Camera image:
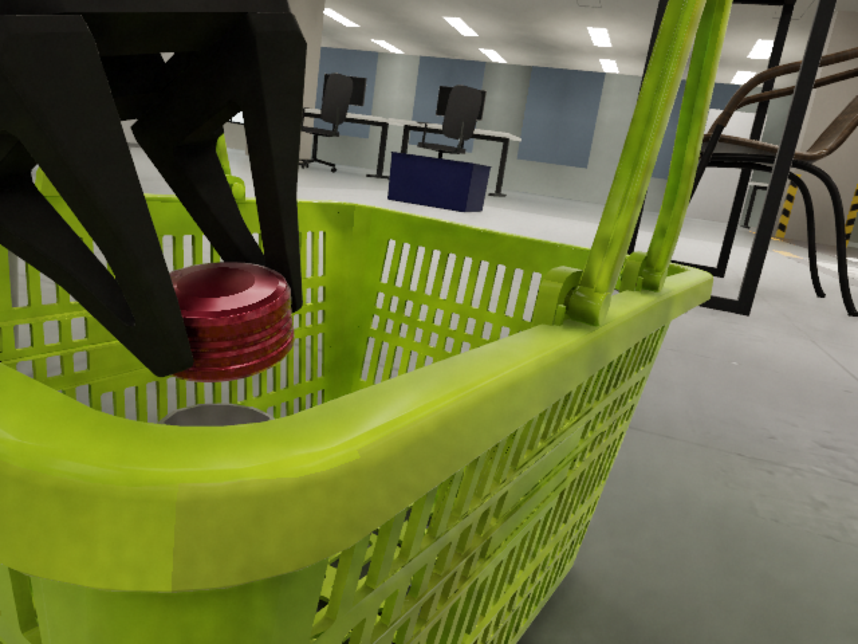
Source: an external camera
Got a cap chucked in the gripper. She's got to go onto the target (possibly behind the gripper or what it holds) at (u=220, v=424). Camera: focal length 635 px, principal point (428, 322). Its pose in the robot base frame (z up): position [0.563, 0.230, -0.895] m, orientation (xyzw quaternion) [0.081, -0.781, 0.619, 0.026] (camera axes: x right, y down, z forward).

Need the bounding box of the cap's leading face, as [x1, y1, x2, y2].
[150, 316, 294, 385]
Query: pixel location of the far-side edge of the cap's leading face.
(224, 316)
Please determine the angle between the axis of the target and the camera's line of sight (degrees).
66
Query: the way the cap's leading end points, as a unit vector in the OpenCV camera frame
[-0.03, 0.89, 0.46]
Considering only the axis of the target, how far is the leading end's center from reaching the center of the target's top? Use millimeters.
23.3 mm
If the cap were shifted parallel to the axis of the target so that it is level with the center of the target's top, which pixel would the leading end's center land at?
(219, 423)
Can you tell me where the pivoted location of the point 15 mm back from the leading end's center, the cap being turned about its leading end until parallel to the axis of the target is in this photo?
(228, 295)
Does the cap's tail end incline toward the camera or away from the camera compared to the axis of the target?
Toward
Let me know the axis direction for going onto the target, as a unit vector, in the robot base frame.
[0.00, 0.00, -1.00]
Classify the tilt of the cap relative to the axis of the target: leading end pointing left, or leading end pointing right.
Right
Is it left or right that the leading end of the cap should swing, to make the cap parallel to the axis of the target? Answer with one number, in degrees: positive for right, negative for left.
-10
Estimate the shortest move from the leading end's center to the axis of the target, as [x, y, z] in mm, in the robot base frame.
[-0.3, 0.3, 0.0]
